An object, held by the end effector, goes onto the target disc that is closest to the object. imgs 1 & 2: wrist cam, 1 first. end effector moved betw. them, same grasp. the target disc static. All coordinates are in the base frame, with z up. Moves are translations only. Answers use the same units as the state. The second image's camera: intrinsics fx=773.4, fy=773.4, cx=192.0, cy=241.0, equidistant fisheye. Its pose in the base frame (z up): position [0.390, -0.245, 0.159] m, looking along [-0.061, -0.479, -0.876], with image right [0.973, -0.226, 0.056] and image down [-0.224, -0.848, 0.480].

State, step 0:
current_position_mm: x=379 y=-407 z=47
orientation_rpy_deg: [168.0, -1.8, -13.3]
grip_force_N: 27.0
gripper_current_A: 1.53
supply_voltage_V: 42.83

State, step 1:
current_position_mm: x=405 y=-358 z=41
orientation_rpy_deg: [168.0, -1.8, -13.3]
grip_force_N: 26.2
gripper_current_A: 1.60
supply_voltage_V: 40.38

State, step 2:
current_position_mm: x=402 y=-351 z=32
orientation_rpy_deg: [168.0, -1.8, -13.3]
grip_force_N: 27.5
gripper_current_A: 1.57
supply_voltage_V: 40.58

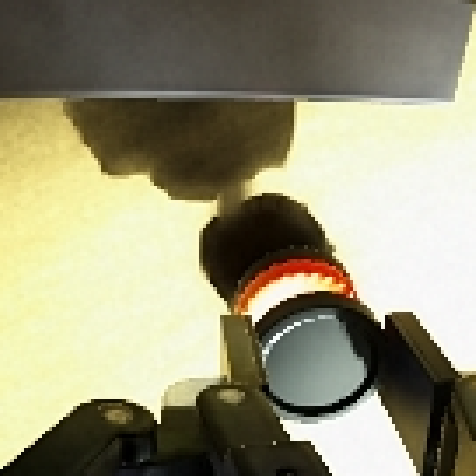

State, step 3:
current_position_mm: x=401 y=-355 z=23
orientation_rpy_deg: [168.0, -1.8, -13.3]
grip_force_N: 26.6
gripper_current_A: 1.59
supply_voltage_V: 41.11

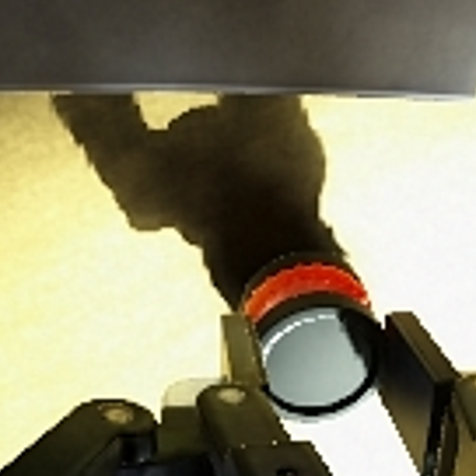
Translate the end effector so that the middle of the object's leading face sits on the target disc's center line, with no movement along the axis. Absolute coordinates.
x=402 y=-357 z=23

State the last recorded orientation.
[168.0, -1.8, -13.3]
